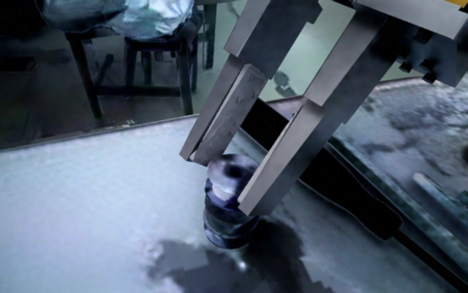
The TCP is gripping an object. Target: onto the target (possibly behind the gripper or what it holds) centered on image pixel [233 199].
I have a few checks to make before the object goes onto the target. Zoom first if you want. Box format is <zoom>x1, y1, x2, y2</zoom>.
<zoom>160, 150, 280, 270</zoom>
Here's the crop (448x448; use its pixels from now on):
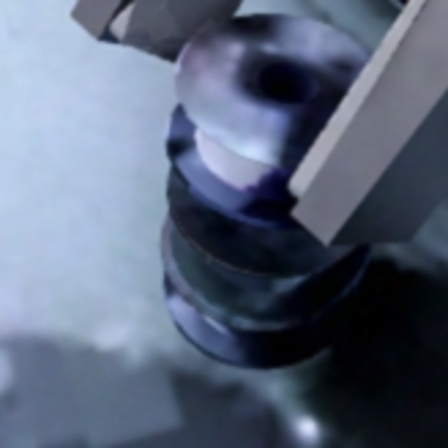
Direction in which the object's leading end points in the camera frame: [-0.16, 0.78, 0.60]
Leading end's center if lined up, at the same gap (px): [274, 153]
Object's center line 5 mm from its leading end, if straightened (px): [274, 118]
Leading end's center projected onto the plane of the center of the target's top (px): [271, 180]
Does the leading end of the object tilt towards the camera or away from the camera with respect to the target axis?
Towards
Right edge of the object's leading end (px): [380, 163]
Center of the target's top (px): [273, 184]
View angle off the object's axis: 46°
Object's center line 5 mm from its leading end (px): [281, 113]
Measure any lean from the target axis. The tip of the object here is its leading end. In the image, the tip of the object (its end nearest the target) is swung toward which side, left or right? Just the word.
left
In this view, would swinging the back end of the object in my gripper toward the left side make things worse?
No
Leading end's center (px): [273, 149]
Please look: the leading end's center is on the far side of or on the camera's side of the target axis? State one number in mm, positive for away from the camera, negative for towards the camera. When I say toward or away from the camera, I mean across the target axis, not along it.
0.5
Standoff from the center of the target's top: 5.4 mm
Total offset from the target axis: 0.5 mm
